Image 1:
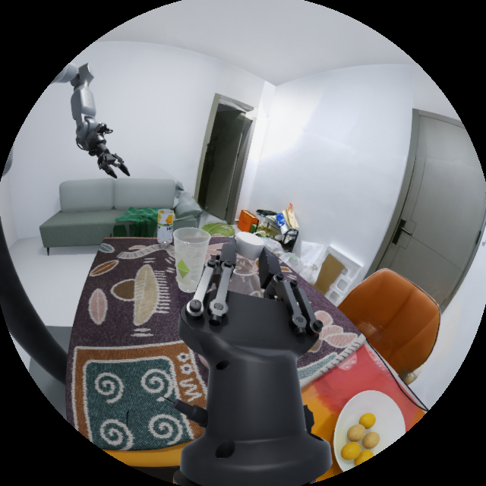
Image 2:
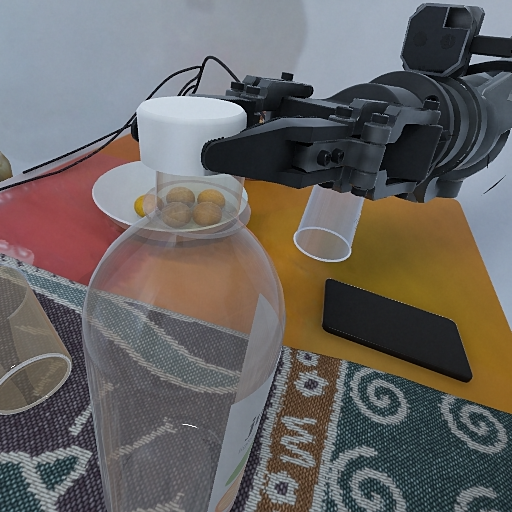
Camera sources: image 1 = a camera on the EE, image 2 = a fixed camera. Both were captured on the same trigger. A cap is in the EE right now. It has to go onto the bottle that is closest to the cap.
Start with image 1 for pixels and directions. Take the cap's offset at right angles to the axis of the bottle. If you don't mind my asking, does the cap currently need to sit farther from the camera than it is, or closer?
closer

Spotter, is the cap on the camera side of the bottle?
No

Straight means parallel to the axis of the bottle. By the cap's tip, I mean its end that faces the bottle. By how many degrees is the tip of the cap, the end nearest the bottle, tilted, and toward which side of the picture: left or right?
7° to the left

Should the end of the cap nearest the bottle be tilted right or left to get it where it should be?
right

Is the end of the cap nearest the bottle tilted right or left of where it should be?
left
